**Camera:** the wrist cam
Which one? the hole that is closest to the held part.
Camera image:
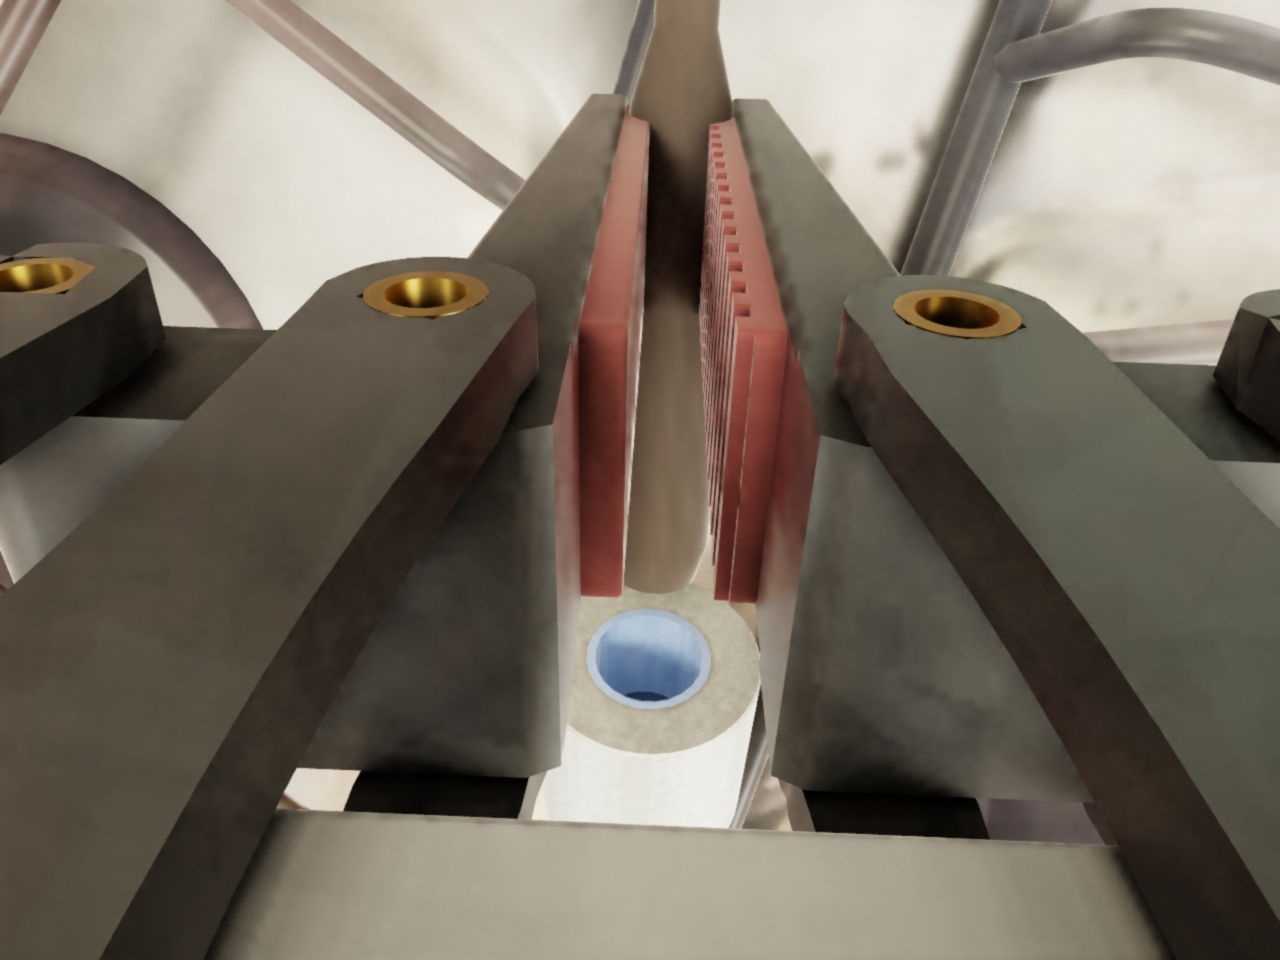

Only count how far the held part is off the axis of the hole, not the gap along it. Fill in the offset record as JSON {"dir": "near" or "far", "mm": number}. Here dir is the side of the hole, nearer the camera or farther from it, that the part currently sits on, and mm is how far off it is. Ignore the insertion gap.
{"dir": "far", "mm": 2.0}

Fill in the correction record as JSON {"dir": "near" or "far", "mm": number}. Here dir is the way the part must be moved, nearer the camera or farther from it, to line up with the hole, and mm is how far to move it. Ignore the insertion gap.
{"dir": "near", "mm": 2.0}

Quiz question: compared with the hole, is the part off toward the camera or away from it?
Away from it

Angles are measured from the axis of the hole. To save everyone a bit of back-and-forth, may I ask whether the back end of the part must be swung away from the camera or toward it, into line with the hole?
Toward
